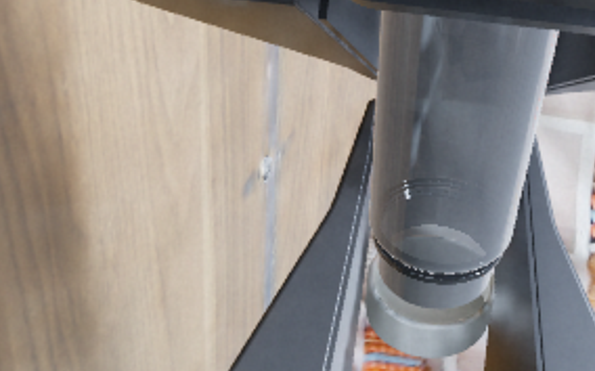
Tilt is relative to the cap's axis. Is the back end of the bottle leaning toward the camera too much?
Yes
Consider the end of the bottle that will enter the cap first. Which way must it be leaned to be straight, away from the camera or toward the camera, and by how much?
Toward the camera, 3°
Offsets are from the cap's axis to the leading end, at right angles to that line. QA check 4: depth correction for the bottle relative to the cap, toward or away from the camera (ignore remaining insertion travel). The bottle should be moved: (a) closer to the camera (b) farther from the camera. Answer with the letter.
b
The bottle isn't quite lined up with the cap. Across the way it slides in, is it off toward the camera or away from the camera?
toward
